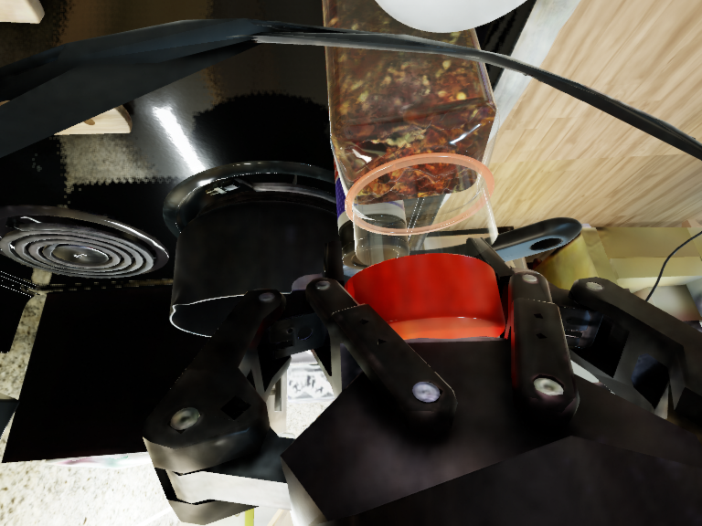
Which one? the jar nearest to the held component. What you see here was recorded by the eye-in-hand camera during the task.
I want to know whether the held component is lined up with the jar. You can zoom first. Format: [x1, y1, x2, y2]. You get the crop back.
[250, 60, 570, 380]
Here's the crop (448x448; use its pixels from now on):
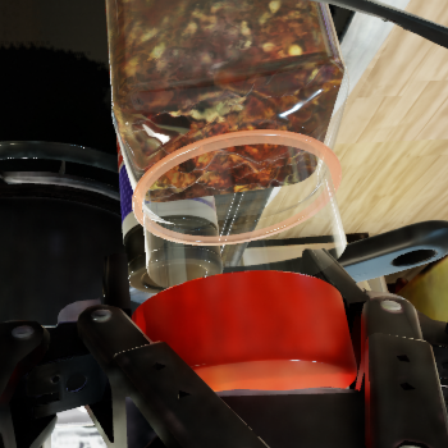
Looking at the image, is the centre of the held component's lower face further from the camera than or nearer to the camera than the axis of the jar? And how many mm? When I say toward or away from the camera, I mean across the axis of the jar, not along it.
further, 10.1 mm
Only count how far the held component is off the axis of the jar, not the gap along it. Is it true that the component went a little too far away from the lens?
Yes
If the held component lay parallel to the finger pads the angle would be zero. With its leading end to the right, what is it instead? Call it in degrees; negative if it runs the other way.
0
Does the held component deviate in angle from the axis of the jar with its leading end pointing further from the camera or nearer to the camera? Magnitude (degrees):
further, 5 degrees
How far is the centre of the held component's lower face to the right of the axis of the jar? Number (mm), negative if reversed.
-4.8
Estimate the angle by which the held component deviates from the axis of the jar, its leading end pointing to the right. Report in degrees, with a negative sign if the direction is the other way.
0
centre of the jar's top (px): (234, 201)
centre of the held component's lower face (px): (233, 318)
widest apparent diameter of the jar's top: 213 px
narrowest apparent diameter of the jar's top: 105 px
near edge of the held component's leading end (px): (224, 272)
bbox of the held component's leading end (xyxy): [130, 270, 342, 352]
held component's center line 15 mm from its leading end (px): (240, 372)
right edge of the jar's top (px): (342, 183)
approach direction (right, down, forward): [-0.07, -0.93, 0.37]
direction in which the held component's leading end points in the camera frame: [-0.04, -0.89, 0.44]
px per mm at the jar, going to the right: 3.8
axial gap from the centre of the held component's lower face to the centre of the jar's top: 29.6 mm
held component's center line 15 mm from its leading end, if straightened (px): (241, 373)
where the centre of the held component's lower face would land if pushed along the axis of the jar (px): (219, 221)
